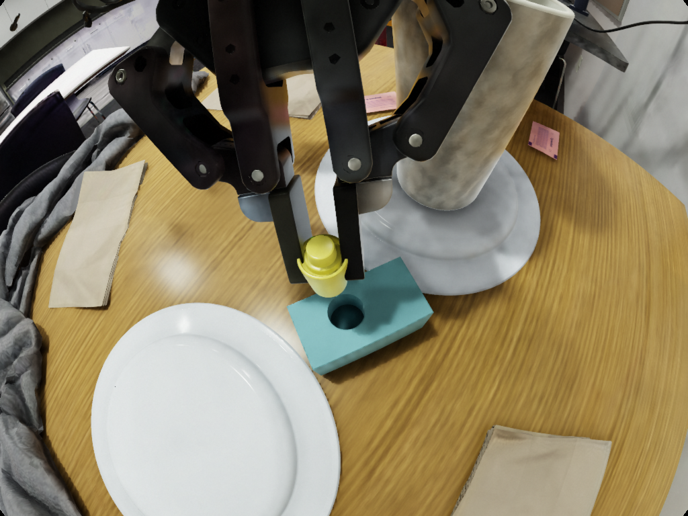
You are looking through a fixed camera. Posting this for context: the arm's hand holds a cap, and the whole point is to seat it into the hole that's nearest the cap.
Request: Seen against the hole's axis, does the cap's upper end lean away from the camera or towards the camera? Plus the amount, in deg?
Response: Away, 1 degree

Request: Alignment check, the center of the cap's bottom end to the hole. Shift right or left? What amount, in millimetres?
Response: Right, 4.7 mm

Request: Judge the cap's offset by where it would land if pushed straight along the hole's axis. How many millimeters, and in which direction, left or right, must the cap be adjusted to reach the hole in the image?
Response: 4.7 mm, right

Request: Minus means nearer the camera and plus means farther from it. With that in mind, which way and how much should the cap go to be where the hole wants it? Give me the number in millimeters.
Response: -5.7 mm

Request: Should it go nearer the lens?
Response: Yes

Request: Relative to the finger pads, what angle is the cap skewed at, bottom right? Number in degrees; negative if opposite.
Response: -4

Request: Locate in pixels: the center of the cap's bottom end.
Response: x=329, y=280

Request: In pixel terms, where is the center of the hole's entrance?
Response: x=346, y=311

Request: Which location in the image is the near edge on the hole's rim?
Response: x=349, y=329

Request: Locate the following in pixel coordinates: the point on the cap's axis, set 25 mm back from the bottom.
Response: x=320, y=250

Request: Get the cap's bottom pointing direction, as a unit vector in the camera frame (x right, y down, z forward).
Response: [0.07, 0.48, 0.87]

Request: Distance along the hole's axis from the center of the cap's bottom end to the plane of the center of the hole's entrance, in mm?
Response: 28.4 mm

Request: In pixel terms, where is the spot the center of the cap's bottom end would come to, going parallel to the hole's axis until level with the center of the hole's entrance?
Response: x=334, y=302

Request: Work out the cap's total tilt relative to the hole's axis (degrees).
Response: 1 degree

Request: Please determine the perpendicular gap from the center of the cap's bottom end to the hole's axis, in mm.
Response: 7.4 mm
